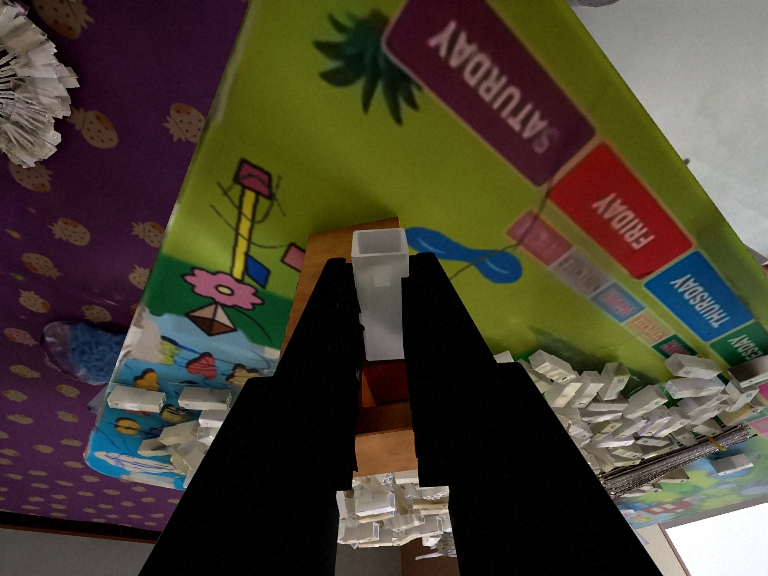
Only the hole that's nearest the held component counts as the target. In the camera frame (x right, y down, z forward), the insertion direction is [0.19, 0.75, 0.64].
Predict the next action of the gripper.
Swing the held component's tail end 9 degrees to the left, pivoting on its leading end. Shift the held component 0.30 cm to the left and 0.52 cm nearer to the camera. Then slide it straight in.

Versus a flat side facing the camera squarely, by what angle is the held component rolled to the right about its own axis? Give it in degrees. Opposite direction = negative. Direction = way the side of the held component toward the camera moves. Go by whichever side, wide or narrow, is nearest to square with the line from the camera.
0

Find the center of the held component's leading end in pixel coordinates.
(386, 344)

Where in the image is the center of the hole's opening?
(384, 383)

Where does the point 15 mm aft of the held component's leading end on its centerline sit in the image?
(382, 291)

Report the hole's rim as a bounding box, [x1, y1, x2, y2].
[361, 361, 409, 407]

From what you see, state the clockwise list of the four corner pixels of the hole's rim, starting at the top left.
(362, 367), (404, 361), (409, 400), (361, 407)

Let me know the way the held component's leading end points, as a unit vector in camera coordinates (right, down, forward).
[0.05, 0.80, 0.60]

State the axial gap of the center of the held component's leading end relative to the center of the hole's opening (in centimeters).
0.61

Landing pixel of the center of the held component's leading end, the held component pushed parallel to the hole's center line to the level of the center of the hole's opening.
(391, 361)

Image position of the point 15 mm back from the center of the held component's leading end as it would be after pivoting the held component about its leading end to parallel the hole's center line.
(371, 295)

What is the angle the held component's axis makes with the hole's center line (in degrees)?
9
